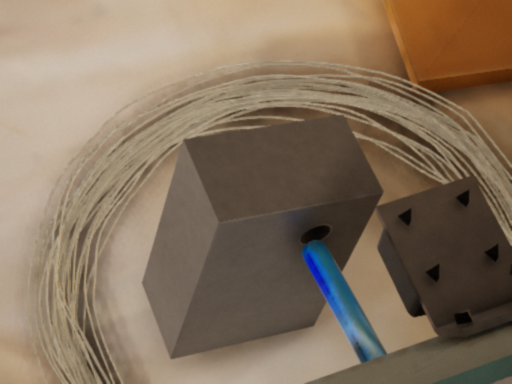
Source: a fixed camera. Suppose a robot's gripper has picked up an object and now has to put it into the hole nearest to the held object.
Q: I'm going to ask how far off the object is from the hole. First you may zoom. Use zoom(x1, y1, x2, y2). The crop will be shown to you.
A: zoom(240, 190, 360, 310)
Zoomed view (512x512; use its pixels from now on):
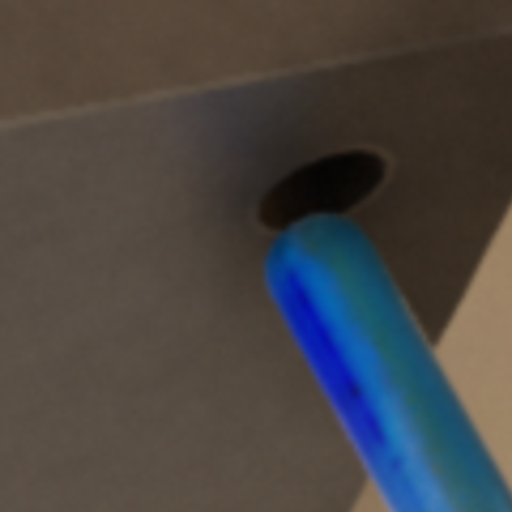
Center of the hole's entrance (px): (322, 190)
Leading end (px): (304, 237)
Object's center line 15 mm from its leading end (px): (379, 374)
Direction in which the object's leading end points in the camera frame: [-0.37, -0.69, 0.62]
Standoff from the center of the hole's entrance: 3.4 mm
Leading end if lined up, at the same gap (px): (338, 224)
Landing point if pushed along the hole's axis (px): (288, 203)

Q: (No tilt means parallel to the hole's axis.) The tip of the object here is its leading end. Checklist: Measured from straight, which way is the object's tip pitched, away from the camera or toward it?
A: The tip is pitched 8° away from the camera.

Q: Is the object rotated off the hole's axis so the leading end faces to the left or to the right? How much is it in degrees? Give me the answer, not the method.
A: Left, 3°

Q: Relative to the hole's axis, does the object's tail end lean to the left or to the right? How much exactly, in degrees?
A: Right, 3°
